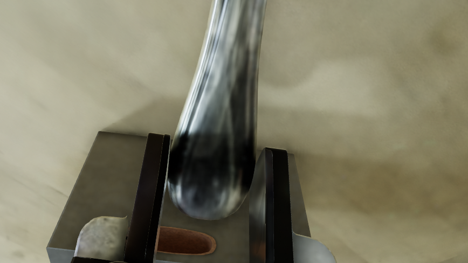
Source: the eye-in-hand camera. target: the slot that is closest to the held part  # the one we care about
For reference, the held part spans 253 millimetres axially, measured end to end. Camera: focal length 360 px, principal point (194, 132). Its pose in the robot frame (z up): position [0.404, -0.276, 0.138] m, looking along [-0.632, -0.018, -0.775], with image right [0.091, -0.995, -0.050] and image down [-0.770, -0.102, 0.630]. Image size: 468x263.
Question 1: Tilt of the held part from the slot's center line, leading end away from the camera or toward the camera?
toward

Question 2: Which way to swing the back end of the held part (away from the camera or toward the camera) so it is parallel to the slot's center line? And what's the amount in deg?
toward, 7 deg

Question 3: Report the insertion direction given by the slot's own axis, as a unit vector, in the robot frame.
[-1.00, 0.00, 0.00]

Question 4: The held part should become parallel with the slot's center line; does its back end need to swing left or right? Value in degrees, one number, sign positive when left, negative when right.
1

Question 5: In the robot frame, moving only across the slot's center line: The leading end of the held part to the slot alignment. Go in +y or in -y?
+y

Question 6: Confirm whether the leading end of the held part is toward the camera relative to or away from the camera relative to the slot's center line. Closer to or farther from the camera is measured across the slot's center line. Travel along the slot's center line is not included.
away

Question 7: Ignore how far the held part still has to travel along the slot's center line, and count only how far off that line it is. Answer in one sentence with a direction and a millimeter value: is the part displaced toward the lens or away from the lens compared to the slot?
It is displaced 2.2 mm away from the lens.

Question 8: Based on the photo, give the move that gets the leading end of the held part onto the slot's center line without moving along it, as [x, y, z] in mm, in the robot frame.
[0.0, 10.8, 1.8]

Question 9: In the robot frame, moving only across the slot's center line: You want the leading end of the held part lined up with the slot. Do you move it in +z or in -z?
+z

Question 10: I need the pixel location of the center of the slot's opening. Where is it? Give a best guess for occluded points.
(170, 239)

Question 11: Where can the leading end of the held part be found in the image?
(202, 217)

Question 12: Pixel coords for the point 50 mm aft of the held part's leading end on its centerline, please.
(224, 91)

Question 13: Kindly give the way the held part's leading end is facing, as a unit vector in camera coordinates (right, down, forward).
[-0.12, 0.84, 0.53]

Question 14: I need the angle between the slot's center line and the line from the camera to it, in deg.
34 deg

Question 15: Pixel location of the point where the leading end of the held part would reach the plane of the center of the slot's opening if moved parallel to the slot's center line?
(198, 238)
